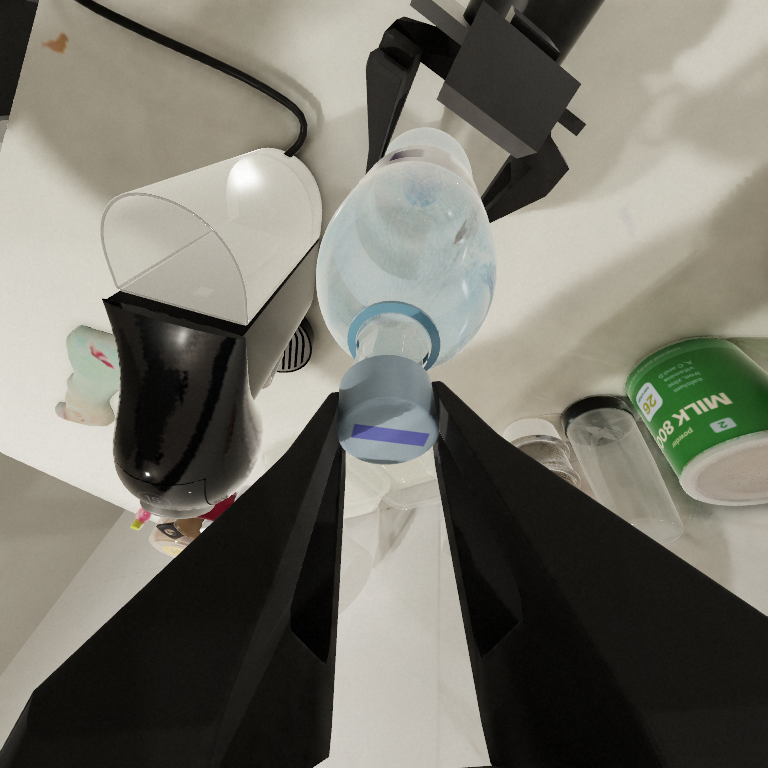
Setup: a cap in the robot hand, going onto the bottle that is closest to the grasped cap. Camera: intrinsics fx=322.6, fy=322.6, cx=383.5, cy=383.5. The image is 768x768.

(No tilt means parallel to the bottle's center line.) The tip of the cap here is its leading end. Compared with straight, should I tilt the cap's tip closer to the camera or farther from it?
Closer to the camera.
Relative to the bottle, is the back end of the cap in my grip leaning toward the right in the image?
Yes
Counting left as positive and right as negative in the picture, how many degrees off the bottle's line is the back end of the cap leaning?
-9°
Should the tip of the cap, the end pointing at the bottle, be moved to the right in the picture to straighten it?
Yes
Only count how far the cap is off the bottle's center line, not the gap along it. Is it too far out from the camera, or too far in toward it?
Too far out from the camera, 1.9 mm.
